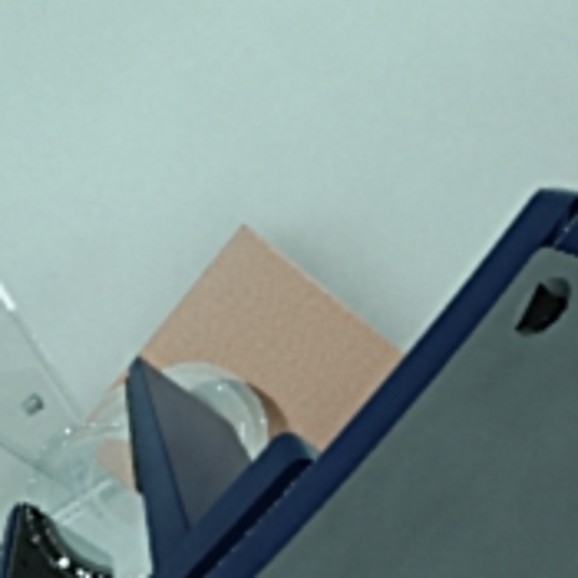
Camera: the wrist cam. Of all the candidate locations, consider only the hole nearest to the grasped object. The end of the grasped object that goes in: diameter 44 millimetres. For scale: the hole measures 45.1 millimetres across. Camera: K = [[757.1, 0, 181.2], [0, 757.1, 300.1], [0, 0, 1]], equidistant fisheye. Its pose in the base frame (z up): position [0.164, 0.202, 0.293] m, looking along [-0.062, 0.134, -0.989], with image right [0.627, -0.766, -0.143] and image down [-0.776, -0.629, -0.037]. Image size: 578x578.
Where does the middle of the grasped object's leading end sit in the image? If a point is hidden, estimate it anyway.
(198, 432)

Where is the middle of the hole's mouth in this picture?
(225, 446)

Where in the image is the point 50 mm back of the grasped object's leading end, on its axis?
(156, 466)

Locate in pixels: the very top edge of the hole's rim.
(225, 378)

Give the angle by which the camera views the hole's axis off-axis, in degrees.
10.1°

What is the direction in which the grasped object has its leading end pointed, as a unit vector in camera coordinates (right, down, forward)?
[0.23, 0.00, 0.97]

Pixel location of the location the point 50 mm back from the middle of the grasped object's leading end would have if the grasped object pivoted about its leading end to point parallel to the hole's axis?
(173, 460)

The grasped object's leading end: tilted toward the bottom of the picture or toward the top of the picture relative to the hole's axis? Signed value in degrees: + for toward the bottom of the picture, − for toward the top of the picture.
-1.8

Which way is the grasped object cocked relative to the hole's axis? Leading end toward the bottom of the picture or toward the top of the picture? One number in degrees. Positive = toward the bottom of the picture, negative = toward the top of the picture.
-1.8

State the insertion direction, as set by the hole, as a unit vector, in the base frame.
[0.00, 0.00, -1.00]

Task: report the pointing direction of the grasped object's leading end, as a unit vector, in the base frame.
[0.08, -0.05, -1.00]

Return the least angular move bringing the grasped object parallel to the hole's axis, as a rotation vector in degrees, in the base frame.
[3, 4, 0]

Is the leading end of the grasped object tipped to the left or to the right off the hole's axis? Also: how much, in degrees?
Right, 4.9°

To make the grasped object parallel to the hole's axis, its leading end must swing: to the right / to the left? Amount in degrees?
Left, 4.9°

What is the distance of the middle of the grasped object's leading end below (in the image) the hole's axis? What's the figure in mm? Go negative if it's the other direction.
-7.2
